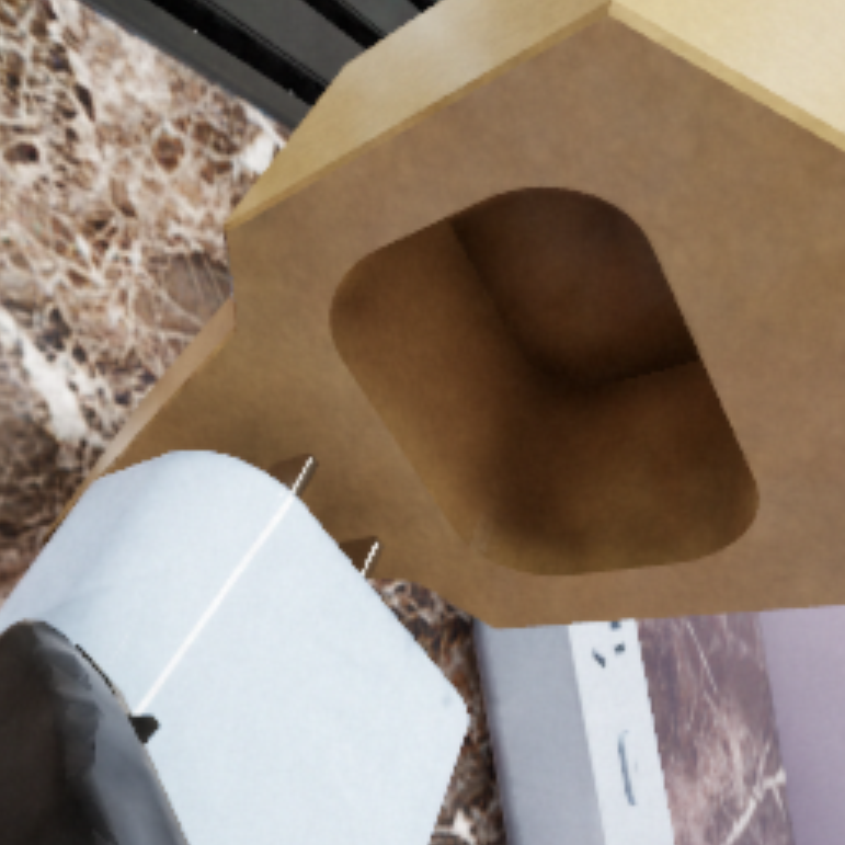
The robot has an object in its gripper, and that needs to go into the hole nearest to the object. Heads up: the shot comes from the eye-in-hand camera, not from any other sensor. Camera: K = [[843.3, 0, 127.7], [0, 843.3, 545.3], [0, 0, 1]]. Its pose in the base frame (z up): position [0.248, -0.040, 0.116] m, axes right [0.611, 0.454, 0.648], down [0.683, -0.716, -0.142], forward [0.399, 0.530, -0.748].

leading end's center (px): (328, 503)
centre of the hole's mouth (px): (534, 416)
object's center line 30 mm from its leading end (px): (210, 733)
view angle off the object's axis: 51°
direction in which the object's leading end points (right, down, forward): [0.48, -0.72, 0.50]
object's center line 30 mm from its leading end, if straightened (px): (218, 733)
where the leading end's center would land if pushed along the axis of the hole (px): (349, 460)

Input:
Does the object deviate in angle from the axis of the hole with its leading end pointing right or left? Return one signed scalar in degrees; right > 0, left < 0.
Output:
2

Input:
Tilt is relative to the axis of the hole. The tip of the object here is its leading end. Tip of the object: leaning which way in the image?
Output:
Right

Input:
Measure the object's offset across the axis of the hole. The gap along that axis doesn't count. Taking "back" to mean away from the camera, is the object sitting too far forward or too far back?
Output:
too far back

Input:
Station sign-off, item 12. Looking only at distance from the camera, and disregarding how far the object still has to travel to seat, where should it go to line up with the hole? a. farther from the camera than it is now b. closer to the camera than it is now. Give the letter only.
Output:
b

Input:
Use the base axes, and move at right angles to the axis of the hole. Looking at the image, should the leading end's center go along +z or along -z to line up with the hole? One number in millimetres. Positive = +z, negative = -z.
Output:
20.6

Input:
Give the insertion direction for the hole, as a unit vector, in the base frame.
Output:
[0.00, 1.00, 0.00]

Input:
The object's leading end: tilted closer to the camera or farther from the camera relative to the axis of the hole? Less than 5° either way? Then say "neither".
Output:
neither

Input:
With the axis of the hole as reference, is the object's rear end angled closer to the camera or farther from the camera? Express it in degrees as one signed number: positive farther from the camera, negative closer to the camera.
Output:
2

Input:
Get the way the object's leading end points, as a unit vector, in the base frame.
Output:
[0.00, 1.00, 0.04]

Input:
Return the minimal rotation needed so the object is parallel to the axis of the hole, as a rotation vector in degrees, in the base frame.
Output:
[-2, 0, 0]

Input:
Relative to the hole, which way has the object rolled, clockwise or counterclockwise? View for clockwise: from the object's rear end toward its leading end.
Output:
counterclockwise

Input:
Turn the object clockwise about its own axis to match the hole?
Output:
yes
